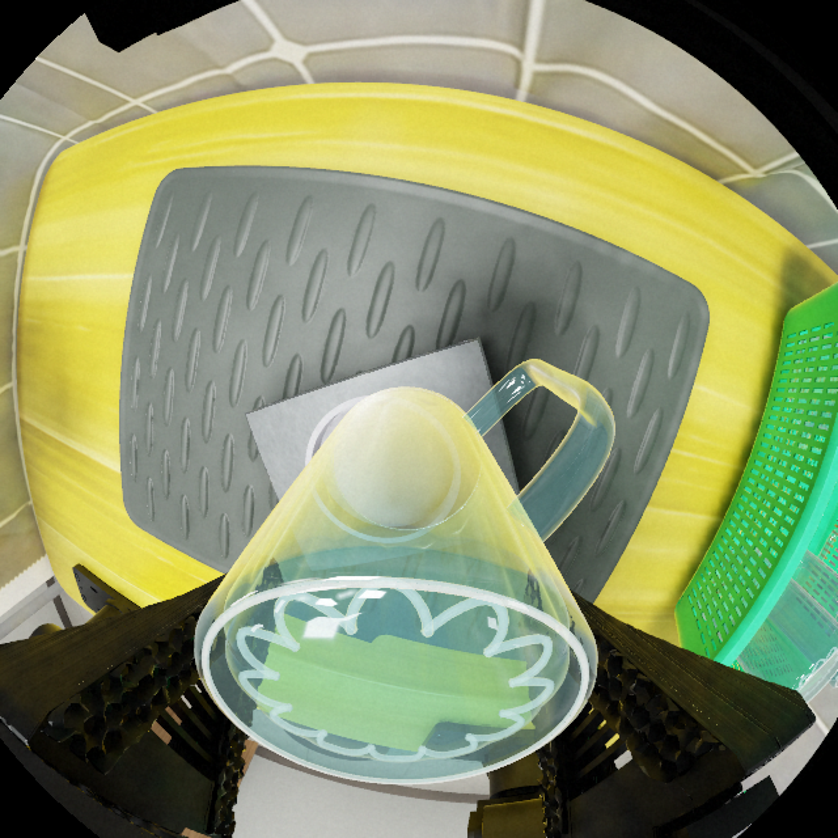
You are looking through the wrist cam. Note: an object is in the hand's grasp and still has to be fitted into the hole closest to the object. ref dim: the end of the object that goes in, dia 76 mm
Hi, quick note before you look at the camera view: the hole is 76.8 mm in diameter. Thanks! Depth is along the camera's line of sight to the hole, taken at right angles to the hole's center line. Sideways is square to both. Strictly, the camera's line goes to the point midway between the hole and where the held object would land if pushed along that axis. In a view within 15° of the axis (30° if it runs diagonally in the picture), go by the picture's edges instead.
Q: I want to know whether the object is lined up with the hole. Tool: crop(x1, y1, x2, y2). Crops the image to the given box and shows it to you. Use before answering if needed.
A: crop(20, 240, 530, 750)
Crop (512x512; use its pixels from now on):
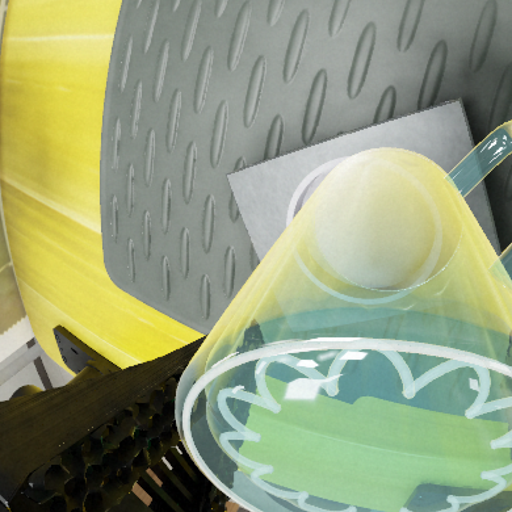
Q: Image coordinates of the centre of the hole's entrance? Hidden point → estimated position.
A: (361, 235)
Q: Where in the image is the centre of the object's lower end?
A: (387, 225)
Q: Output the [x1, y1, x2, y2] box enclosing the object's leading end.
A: [311, 147, 464, 292]
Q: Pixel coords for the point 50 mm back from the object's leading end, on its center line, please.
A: (385, 271)
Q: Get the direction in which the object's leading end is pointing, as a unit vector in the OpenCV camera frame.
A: [-0.01, -0.22, 0.98]
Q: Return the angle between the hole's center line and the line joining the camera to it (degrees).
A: 24°
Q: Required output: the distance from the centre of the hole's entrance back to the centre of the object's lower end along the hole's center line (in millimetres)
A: 7.4 mm
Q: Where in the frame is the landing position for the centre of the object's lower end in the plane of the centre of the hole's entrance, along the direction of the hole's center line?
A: (389, 220)
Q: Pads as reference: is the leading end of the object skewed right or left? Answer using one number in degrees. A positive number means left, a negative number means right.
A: 1
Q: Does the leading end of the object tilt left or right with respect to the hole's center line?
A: left
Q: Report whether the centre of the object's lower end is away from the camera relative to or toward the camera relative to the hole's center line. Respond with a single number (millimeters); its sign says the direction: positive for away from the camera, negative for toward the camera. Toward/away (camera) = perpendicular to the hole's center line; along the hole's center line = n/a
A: -14.2
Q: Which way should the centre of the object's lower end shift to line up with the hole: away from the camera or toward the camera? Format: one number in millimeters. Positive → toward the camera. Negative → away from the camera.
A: -14.2
